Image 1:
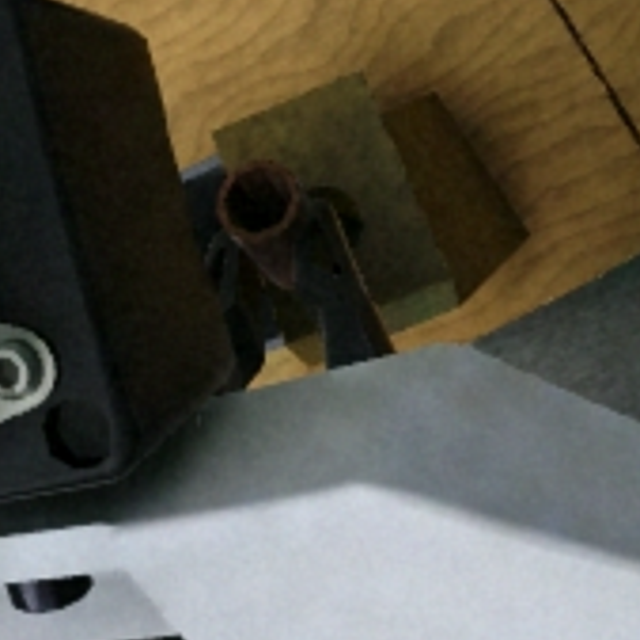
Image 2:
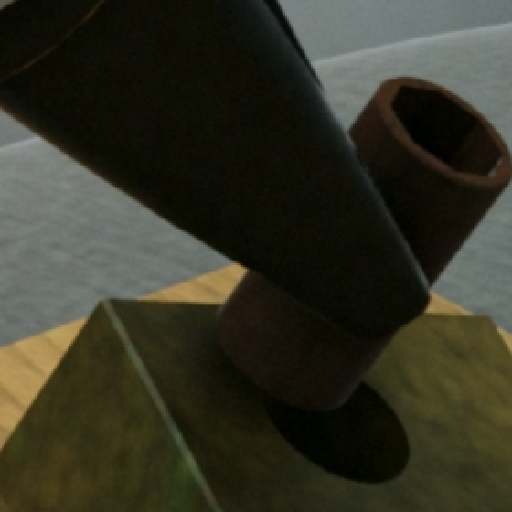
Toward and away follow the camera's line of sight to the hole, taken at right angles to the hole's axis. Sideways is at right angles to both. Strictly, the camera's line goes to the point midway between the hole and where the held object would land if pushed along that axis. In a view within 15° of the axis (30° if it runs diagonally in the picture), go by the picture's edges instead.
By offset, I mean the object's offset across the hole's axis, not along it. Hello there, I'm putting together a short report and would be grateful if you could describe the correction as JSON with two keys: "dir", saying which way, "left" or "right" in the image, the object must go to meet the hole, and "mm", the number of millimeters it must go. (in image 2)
{"dir": "right", "mm": 7.7}

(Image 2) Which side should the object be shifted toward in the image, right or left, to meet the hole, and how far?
Right, 7.7 mm

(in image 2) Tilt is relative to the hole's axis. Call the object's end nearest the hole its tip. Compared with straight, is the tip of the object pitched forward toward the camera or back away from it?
The tip is pitched forward toward the camera.
